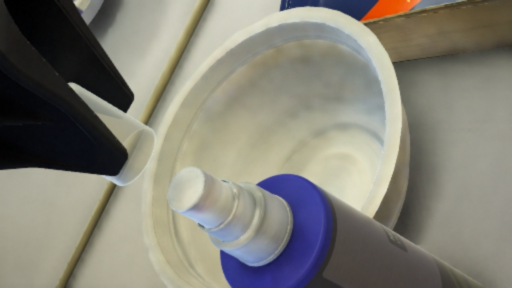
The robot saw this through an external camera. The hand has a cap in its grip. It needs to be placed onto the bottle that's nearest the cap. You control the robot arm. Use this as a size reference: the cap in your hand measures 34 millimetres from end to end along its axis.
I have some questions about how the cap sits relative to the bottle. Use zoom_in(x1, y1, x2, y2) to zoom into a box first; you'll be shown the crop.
zoom_in(50, 70, 230, 250)
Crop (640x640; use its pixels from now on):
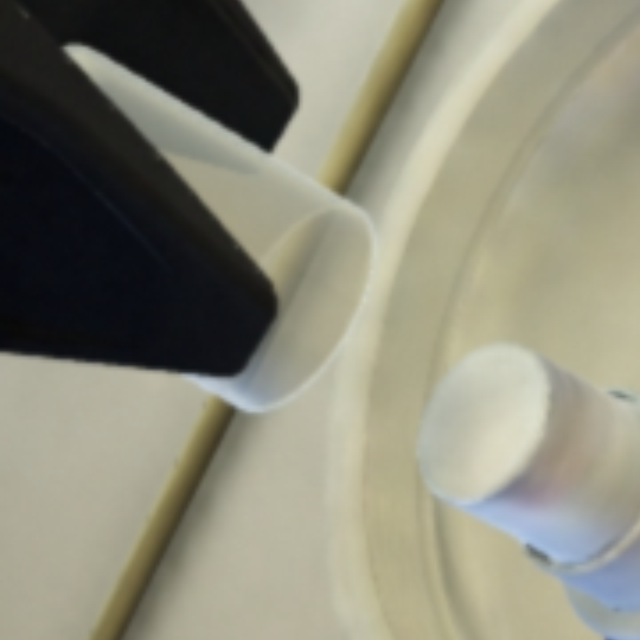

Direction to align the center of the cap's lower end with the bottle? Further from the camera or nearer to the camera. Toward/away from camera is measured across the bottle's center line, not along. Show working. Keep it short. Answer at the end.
Leading end at [298, 307], bottle at [478, 419]
Gap along the axis ≈ 28.9 mm
Pushed straight on, it lands at [495, 414]
Its miss has a component of 11.9 px nearer to the camera
Scale that way ≈ 6.83 px/mm
Offset = 11.9 / 6.83 = 1.7 mm
So: Further

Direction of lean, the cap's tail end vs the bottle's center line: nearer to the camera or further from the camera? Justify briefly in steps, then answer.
If it were straight, the cap would be seen about 50° from end-on
It's seen about 61° from end-on
Its tail end leans 61 - 50 = 11° further from the camera, so its leading end points nearer to the camera
So: Further

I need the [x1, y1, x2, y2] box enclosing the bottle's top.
[413, 337, 546, 502]

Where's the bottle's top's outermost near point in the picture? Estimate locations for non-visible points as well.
[531, 448]

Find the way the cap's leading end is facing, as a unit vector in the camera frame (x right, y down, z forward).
[0.71, 0.45, 0.55]

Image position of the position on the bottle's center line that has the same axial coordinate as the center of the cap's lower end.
[282, 313]

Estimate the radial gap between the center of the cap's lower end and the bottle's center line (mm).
2.1
